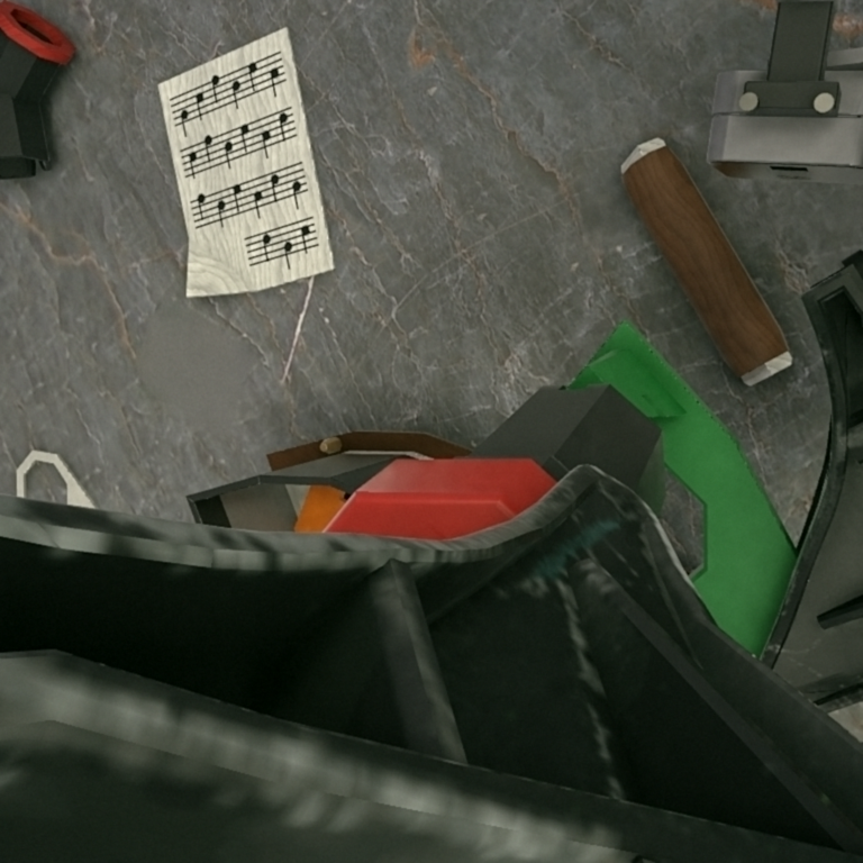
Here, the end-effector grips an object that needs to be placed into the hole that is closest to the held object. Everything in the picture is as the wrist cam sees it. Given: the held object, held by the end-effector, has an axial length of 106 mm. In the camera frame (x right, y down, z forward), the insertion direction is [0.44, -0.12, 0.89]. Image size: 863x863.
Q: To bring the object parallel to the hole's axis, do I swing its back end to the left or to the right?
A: Left
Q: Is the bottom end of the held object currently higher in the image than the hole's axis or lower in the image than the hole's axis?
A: Higher
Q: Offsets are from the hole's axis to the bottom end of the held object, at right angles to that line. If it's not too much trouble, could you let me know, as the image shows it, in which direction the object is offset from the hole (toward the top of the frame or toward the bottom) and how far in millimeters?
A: Toward the top of the frame, 28.1 mm
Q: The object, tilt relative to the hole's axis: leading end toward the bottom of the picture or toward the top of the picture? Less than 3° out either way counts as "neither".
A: Up
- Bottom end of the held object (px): (584, 458)
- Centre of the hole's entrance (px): (626, 532)
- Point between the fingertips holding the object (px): (433, 608)
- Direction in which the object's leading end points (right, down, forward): [0.36, -0.28, 0.89]
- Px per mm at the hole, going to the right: 3.3
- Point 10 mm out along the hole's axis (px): (617, 540)
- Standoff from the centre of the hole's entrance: 38.7 mm
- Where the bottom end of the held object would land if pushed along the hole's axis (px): (623, 439)
